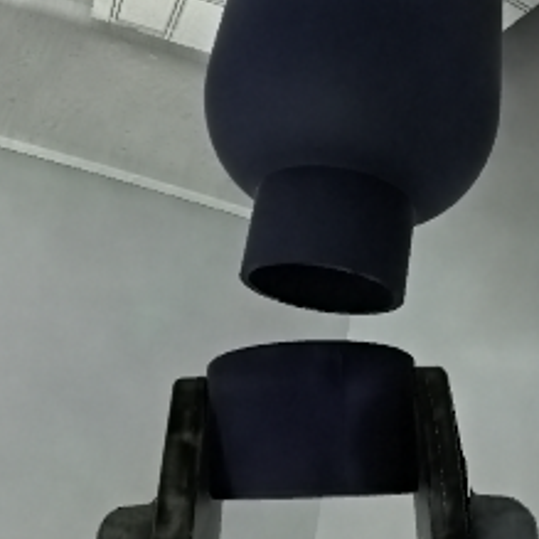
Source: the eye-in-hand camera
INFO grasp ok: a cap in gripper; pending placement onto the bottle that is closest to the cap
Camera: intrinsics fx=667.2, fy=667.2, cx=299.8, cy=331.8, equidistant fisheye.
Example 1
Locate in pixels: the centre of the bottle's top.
(321, 290)
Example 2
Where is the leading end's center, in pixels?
(310, 363)
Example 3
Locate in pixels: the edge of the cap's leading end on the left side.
(207, 366)
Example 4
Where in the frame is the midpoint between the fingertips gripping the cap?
(312, 388)
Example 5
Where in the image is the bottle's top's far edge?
(317, 311)
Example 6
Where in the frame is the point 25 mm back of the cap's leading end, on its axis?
(314, 486)
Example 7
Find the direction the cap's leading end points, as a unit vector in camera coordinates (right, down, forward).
[-0.03, -0.97, 0.26]
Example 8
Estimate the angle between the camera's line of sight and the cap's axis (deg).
78°
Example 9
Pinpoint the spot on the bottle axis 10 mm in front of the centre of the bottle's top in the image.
(314, 334)
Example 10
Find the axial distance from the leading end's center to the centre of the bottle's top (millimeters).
17.4 mm
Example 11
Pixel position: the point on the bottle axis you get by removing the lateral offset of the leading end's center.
(308, 368)
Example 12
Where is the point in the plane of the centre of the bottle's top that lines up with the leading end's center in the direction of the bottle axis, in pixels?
(323, 283)
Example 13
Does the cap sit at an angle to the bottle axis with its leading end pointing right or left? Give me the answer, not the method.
Left
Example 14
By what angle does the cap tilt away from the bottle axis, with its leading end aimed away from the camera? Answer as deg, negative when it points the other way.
2
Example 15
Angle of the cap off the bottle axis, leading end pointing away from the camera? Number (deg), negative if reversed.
2
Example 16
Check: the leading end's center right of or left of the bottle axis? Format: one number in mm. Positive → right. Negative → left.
0.3
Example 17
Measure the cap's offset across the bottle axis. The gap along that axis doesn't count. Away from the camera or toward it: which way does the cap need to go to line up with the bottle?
away
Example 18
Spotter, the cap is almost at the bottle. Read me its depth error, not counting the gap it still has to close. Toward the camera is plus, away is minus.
+5.4 mm
